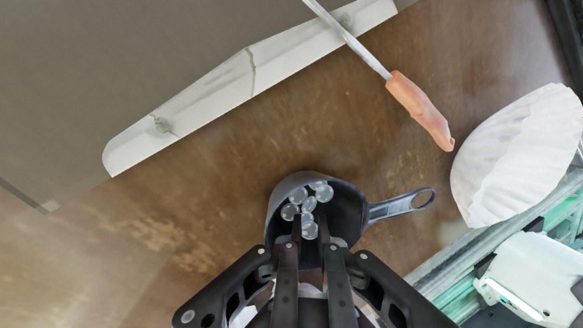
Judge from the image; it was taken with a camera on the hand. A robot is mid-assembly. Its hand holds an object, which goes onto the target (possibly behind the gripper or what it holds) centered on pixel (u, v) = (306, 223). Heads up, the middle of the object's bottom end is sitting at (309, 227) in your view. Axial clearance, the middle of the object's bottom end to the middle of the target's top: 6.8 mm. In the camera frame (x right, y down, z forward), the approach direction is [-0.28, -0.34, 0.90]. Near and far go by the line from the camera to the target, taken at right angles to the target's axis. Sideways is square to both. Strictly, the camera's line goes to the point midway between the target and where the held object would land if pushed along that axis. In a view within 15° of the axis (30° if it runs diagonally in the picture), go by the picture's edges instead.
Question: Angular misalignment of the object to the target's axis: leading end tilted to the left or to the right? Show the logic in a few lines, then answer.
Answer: Leading end at (309, 227)
10 mm back along its center line: (309, 235)
If it were straight, that would be at (313, 235)
The difference has a component of 3.4 px to the left
At about 1.11 px/mm, that's 3.4 / 1.11 = 3.1 mm
Its tail end leans asin(3.1 / 10) = 18° that way, so its leading end points to the right
So: right
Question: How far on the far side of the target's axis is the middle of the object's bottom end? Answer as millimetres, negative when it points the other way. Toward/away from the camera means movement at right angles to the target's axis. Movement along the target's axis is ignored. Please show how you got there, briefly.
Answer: Leading end at (309, 227), target at (306, 223)
Gap along the axis ≈ 6.8 mm
Pushed straight on, it lands at (306, 223)
Its miss has a component of 0.0 px nearer to the camera
Scale that way ≈ 0.77 px/mm
Offset = 0.0 / 0.77 = 0.0 mm
So: 0.0
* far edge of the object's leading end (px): (312, 235)
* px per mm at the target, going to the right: 1.0
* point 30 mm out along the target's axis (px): (319, 245)
